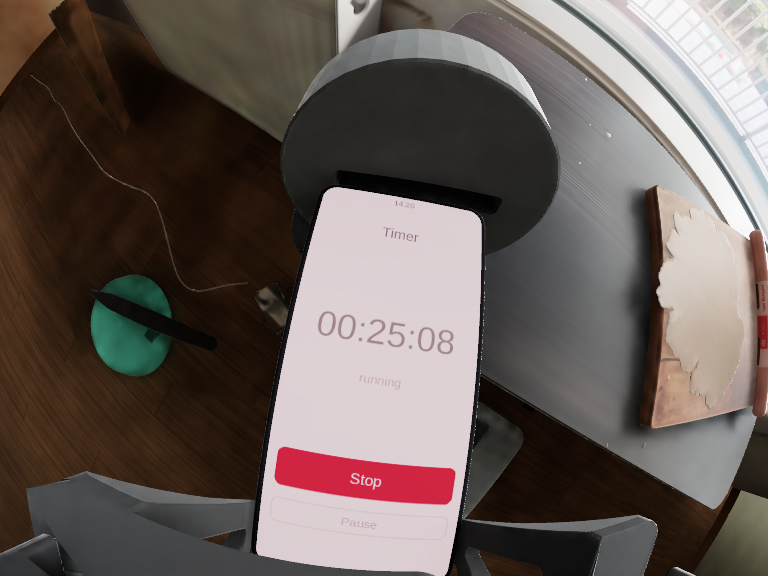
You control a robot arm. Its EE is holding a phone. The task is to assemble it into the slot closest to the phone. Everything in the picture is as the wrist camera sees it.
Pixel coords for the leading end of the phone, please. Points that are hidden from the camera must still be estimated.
(404, 199)
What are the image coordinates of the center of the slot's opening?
(419, 191)
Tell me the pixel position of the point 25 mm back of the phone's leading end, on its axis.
(397, 247)
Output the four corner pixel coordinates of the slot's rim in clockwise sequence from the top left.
(334, 169), (504, 198), (494, 215), (334, 189)
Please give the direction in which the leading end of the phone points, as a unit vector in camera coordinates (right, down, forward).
[0.14, -0.93, 0.35]
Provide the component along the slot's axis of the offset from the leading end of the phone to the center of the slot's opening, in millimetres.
4
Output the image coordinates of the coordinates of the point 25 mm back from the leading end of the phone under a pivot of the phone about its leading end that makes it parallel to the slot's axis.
(400, 243)
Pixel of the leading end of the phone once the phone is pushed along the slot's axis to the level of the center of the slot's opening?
(404, 193)
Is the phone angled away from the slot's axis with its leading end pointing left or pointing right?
Right
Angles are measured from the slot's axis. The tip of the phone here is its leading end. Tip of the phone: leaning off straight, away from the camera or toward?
Toward
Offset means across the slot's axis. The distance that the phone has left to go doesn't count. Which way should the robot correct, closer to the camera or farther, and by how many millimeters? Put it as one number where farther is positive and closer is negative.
-2 mm
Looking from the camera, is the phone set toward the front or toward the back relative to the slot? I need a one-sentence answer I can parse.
It is set toward the back.
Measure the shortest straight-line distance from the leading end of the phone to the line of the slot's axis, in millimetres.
7
